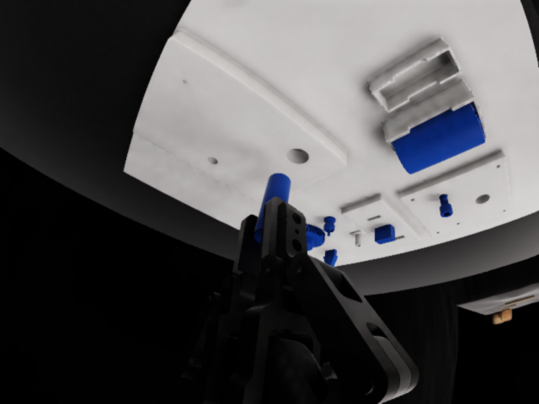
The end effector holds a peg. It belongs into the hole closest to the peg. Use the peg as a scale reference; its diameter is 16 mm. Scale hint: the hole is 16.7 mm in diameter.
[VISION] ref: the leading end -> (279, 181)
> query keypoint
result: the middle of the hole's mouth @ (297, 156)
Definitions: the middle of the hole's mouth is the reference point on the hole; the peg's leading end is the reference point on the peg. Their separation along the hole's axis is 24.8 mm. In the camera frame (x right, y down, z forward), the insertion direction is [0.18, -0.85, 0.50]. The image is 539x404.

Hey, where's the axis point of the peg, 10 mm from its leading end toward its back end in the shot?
(277, 191)
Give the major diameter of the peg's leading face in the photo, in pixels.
23
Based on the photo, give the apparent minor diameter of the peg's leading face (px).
18
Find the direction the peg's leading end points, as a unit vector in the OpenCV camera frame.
[0.16, -0.69, 0.70]
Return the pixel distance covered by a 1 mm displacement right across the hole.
1.3
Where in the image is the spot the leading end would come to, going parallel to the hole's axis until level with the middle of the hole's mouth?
(284, 155)
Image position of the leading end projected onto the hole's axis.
(293, 183)
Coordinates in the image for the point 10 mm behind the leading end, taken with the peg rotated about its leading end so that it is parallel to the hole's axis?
(277, 193)
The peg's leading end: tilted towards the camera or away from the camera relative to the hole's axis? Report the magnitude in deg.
14.6 degrees away
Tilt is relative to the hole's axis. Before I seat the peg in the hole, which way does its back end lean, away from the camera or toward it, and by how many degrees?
Toward the camera, by 14.6 degrees.
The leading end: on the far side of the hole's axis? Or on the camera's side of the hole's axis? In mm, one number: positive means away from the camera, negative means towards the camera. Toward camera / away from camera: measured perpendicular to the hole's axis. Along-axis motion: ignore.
1.3
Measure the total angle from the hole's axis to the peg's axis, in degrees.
14.6
